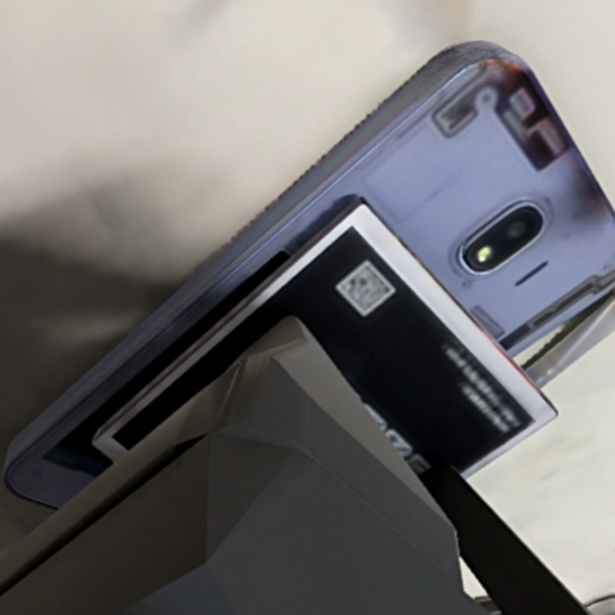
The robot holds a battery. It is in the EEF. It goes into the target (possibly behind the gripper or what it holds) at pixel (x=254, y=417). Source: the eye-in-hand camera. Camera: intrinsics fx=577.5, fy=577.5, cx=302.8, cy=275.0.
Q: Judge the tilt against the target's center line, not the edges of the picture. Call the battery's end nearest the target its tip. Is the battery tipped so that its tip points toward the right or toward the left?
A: Its tip points toward the right.
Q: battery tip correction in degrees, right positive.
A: -10.3
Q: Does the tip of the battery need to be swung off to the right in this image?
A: No.
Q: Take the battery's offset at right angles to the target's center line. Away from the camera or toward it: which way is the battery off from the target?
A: toward
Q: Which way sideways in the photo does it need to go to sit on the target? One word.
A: left
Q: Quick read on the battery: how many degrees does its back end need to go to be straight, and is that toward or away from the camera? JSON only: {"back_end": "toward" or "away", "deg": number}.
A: {"back_end": "away", "deg": 18.8}
